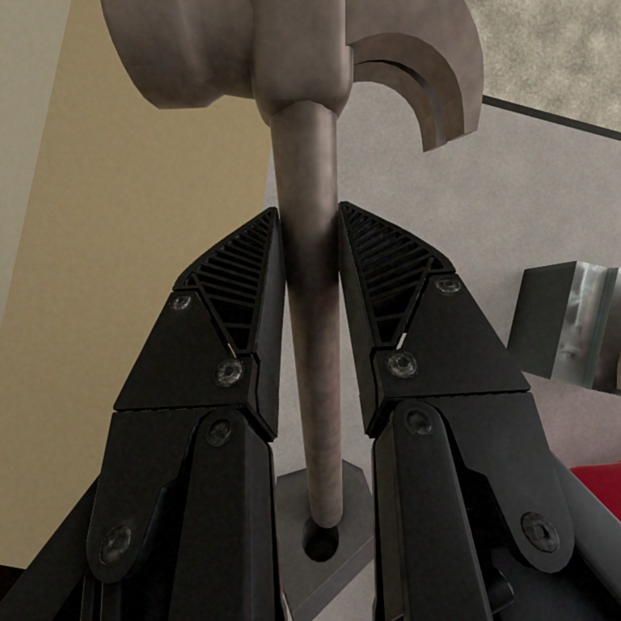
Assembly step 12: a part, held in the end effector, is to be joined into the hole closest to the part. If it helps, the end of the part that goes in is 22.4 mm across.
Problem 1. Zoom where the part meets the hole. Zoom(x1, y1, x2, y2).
zoom(220, 400, 420, 600)
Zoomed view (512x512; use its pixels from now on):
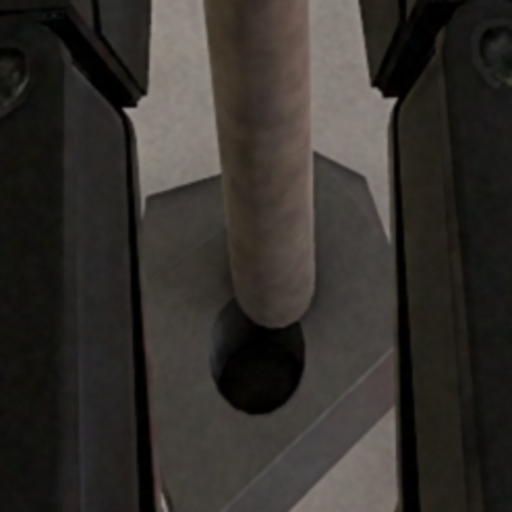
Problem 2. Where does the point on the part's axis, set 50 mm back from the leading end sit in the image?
[265, 154]
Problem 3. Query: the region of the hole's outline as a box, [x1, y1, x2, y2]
[207, 290, 305, 414]
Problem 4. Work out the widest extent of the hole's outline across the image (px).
124 px
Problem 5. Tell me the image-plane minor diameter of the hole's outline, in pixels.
98 px
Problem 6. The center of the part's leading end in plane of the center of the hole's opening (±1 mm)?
yes
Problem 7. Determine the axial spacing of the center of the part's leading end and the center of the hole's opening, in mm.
0.7 mm
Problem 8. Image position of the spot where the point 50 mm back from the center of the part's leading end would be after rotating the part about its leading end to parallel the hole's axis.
[261, 151]
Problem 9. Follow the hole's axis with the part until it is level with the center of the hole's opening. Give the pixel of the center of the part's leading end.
[273, 278]
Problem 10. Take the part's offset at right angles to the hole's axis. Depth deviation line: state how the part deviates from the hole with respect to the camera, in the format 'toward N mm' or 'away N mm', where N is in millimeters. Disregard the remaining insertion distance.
away 14.3 mm
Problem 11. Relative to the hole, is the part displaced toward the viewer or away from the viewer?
Away from the viewer
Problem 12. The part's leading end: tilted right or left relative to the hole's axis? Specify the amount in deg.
left, 1°
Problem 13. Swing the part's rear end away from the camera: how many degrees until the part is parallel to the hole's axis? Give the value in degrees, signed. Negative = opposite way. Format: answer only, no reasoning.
+1
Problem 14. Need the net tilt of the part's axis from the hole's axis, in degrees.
2°
